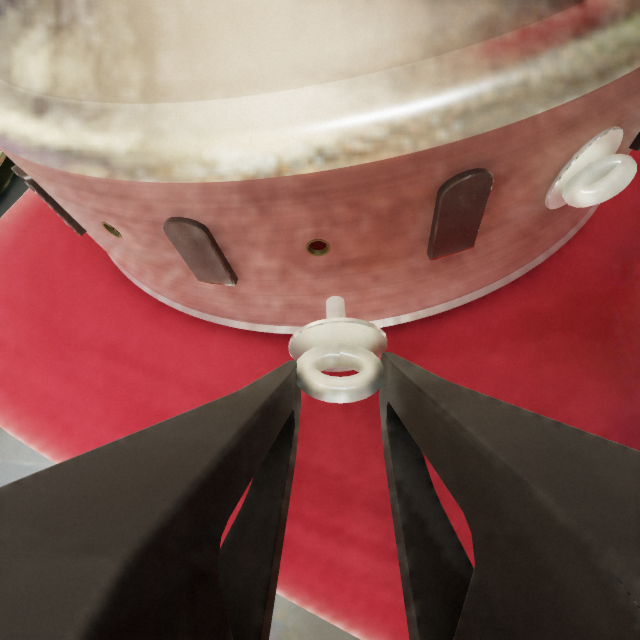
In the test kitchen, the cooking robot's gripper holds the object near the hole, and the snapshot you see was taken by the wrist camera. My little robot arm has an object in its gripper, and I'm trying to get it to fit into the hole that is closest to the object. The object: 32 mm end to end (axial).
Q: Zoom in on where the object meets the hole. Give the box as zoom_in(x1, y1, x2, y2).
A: zoom_in(180, 190, 420, 430)
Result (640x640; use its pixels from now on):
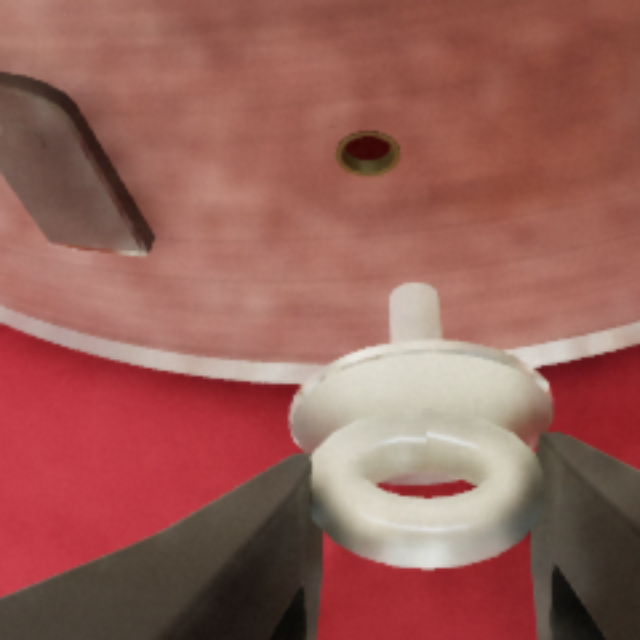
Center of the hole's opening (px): (368, 155)
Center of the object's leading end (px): (413, 297)
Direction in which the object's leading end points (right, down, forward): [-0.02, -0.82, 0.57]
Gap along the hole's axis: 19.1 mm
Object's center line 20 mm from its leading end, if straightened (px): (419, 463)
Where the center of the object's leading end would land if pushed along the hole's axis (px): (409, 166)
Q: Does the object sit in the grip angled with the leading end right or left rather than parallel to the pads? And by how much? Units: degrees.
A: Left, 4°
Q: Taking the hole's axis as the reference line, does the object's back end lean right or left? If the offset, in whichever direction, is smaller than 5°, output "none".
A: none
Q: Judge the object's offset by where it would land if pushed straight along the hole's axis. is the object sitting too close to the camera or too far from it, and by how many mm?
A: too far from the camera, 2.2 mm
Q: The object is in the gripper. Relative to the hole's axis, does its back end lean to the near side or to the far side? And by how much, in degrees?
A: Near side, 5°
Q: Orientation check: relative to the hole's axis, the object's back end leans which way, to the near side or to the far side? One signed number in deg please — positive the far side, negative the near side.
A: -5
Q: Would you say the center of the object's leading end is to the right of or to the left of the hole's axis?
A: Right
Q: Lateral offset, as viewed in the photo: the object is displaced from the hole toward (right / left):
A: Right
